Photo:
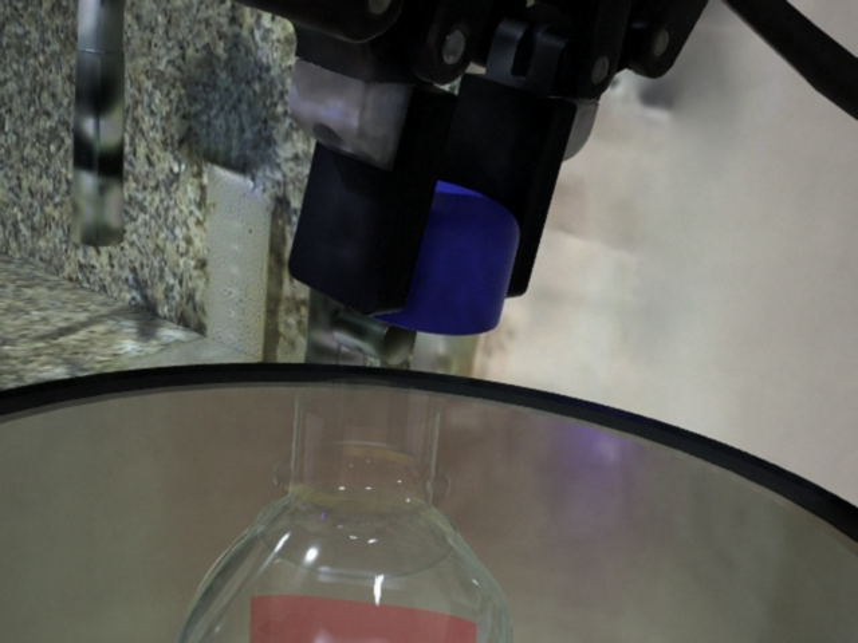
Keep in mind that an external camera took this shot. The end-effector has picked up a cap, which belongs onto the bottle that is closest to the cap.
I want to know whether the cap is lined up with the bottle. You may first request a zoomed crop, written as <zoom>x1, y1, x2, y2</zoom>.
<zoom>260, 190, 640, 570</zoom>
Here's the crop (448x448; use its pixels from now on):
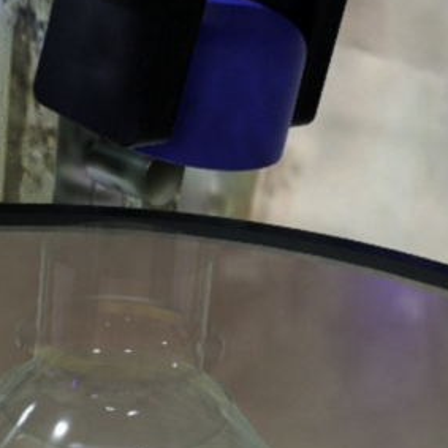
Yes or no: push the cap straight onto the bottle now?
No. Swing the cap's top 8 degrees left and 4 degrees farther from the camera, pivoting on its bottom. Move the cap 7 mm left and 9 mm closer to the camera. Then slide it straight on.
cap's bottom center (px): (182, 131)
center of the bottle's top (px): (127, 249)
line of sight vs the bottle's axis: 70 degrees
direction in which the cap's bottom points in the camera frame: [-0.22, 0.92, 0.32]
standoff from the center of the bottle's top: 16 mm
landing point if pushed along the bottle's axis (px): (172, 232)
